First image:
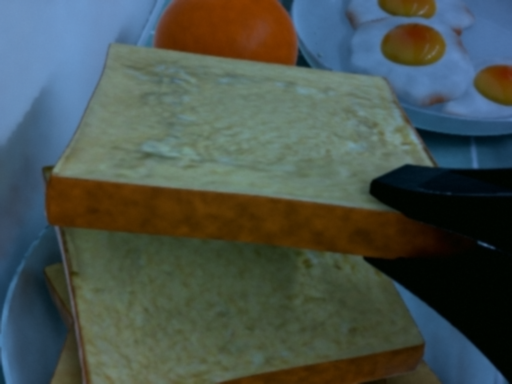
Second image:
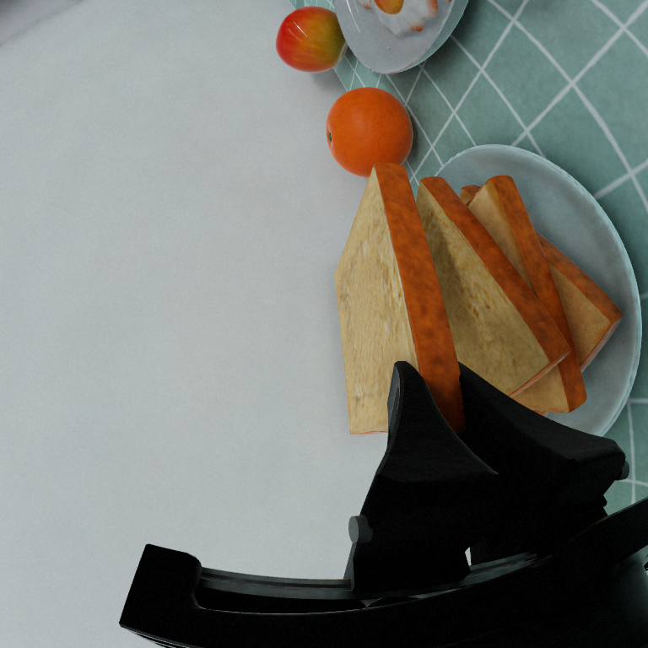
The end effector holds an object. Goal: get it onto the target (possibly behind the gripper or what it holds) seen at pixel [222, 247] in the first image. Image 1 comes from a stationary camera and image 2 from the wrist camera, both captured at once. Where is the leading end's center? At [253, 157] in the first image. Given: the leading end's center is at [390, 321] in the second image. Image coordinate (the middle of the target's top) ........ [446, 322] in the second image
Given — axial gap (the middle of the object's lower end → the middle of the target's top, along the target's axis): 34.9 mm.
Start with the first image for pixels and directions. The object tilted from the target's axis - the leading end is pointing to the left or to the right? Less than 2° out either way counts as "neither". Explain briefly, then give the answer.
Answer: Leading end at [253, 157]
10 mm back along its center line: [258, 130]
If it were straight, that would be at [256, 133]
The difference has a component of 1.8 px to the right
At about 3.05 px/mm, that's 1.8 / 3.05 = 0.6 mm
Its rear end leans asin(0.6 / 10) = 3° that way, so its leading end points to the left
So: left
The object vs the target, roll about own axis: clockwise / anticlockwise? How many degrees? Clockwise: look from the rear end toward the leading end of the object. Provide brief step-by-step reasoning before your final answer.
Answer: Across its leading end, its midline runs from [78, 137] to [419, 176]
Matched to the target, that would run from [78, 157] to [405, 157]
So it's rolled about 15° clockwise
So: clockwise, 15°
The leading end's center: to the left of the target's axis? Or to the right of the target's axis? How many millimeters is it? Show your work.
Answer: Leading end at [253, 157], target at [222, 247]
Gap along the axis ≈ 34.9 mm
Pushed straight on, it lands at [245, 231]
Its miss has a component of 21.2 px to the right
Scale that way ≈ 2.78 px/mm
Offset = 21.2 / 2.78 = 7.6 mm
So: right, 7.6 mm
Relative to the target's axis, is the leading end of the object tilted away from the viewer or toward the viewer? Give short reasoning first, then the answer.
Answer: Leading end at [253, 157]
10 mm back along its center line: [258, 130]
If it were straight, that would be at [256, 133]
The difference has a component of 4.4 px away from the viewer
At about 1.85 px/mm, that's 4.4 / 1.85 = 2.4 mm
Its rear end leans asin(2.4 / 10) = 14° that way, so its leading end points toward the viewer
So: toward
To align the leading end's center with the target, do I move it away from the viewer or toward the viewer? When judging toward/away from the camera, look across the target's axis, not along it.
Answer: toward
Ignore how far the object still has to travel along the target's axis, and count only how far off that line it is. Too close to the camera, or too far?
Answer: Too far.
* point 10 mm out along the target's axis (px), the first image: [224, 227]
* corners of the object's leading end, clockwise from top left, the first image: [100, 76], [388, 112], [465, 269], [47, 226]
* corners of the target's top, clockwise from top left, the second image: [419, 179], [557, 361], [455, 435], [389, 304]
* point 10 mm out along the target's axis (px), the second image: [431, 327]
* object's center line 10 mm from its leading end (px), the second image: [372, 322]
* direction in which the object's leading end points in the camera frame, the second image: [0.99, -0.04, 0.16]
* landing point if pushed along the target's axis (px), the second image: [445, 303]
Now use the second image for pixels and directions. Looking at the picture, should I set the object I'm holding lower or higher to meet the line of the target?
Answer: lower
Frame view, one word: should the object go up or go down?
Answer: down
